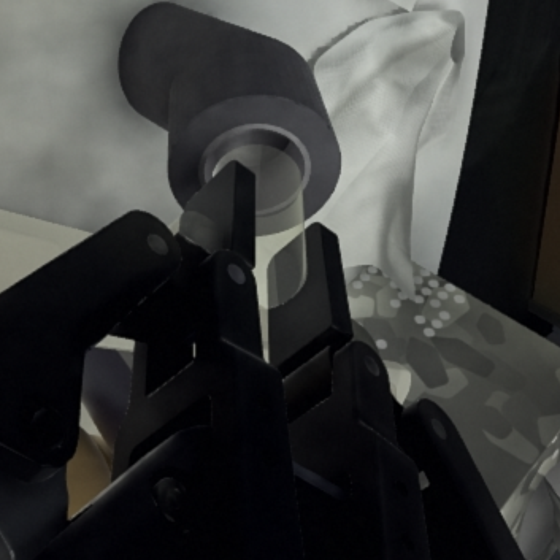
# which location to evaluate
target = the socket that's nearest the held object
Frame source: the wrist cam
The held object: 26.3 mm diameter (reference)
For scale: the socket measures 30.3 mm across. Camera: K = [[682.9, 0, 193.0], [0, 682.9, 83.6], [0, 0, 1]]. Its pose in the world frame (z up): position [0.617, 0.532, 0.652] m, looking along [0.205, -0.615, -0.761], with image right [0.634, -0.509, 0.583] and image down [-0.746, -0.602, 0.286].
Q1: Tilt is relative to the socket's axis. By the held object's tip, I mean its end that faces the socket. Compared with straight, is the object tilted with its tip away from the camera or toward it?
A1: It's tilted with its tip away from the camera.

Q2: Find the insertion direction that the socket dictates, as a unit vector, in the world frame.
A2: [0.53, -0.24, -0.81]

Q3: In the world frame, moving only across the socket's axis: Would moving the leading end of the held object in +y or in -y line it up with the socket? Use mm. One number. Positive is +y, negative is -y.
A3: 0.5

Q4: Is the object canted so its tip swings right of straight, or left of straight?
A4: Right

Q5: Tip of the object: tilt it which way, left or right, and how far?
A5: 6° to the left

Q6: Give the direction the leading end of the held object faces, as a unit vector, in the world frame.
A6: [0.59, -0.30, -0.75]

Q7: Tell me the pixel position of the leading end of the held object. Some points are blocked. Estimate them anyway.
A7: (256, 182)

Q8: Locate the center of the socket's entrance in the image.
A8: (254, 171)

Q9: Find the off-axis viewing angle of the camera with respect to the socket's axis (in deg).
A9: 37°

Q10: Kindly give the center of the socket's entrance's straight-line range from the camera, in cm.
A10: 20.8 cm

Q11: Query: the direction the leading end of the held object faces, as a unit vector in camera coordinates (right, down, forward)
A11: [0.09, -0.47, 0.88]

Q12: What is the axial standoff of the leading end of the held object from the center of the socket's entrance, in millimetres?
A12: 4.8 mm

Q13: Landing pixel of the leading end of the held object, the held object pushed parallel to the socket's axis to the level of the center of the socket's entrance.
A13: (255, 172)

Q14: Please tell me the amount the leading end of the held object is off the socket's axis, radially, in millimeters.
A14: 0.5 mm
